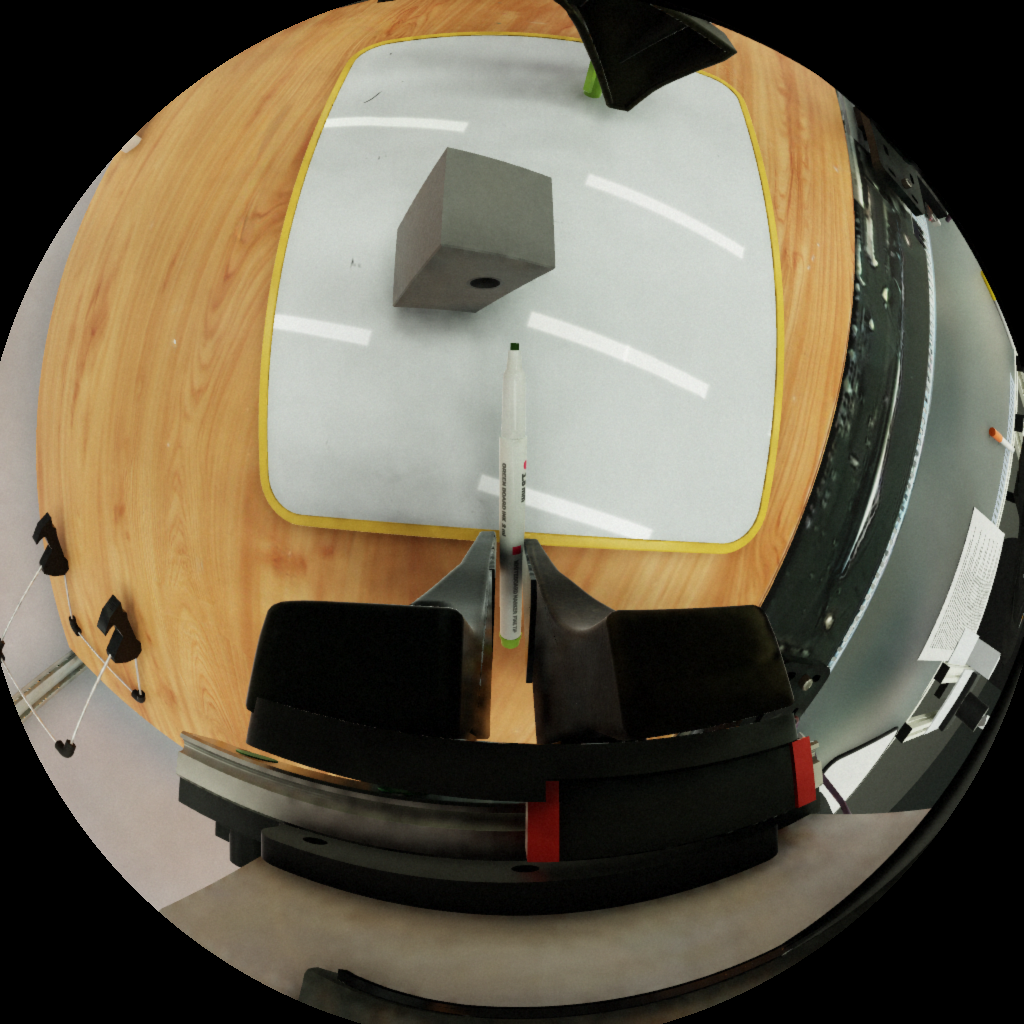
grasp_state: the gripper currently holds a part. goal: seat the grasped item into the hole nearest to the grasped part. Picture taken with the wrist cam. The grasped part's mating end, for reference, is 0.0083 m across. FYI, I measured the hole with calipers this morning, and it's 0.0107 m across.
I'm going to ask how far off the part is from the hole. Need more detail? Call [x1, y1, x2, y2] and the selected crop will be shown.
[420, 220, 640, 440]
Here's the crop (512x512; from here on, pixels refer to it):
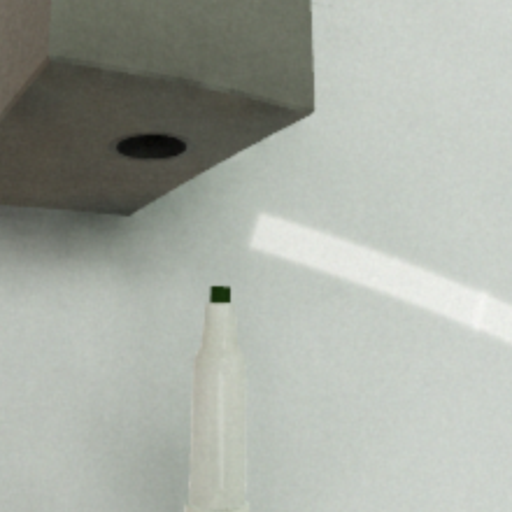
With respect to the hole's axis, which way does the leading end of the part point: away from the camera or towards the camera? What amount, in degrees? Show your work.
If it were straight, the part would be seen about 78° from end-on
It's seen about 89° from end-on
Its tail end leans 89 - 78 = 11° away from the camera, so its leading end points towards the camera
Answer: towards, 11°
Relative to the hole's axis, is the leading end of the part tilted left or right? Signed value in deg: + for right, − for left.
1
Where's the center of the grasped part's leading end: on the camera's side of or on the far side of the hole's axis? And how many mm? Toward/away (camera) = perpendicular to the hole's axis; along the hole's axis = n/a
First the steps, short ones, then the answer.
Leading end at (220, 286), hole at (151, 147)
Gap along the axis ≈ 24.0 mm
Pushed straight in, it lands at (219, 135)
Its miss has a component of 11.3 px towards the camera
Scale that way ≈ 2.32 px/mm
Offset = 11.3 / 2.32 = 4.9 mm
Answer: camera's side, 4.9 mm
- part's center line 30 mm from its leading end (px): (217, 486)
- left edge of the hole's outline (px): (116, 148)
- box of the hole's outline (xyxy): [116, 134, 186, 159]
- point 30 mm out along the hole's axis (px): (151, 332)
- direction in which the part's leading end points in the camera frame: [0.01, -0.91, -0.43]
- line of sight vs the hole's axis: 69°
